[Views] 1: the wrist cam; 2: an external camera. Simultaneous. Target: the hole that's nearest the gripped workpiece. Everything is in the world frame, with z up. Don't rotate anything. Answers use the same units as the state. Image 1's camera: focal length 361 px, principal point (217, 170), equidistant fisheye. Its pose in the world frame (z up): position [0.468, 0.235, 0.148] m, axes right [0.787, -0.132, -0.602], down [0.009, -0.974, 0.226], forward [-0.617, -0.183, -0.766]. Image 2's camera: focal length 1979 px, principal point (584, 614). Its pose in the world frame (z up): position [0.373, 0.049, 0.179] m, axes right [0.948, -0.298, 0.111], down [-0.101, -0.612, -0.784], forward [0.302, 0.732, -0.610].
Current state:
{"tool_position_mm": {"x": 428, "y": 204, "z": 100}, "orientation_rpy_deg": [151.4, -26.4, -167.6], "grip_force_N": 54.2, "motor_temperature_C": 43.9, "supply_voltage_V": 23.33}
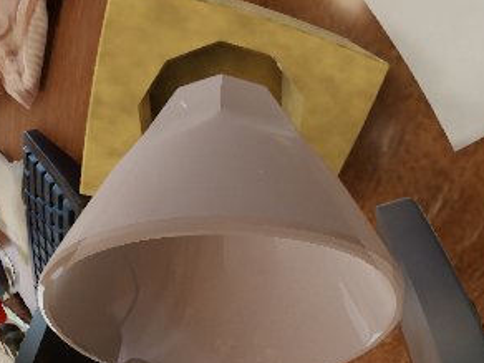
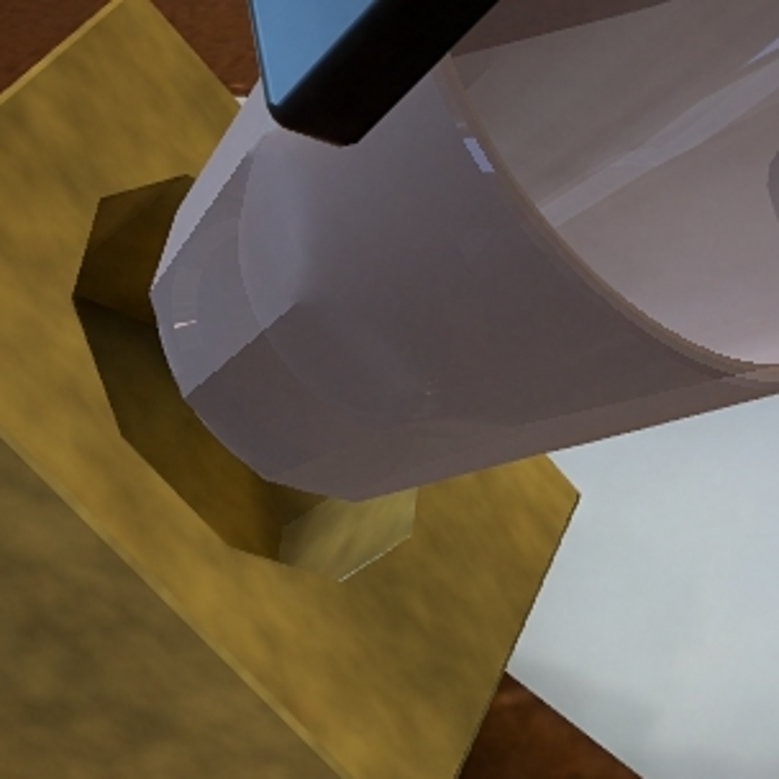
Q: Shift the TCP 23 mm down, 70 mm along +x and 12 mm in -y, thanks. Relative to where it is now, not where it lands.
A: {"x": 70, "y": -12, "z": -23}
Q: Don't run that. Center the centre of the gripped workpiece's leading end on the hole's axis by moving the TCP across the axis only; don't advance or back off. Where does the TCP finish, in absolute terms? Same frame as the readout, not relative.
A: {"x": 428, "y": 204, "z": 100}
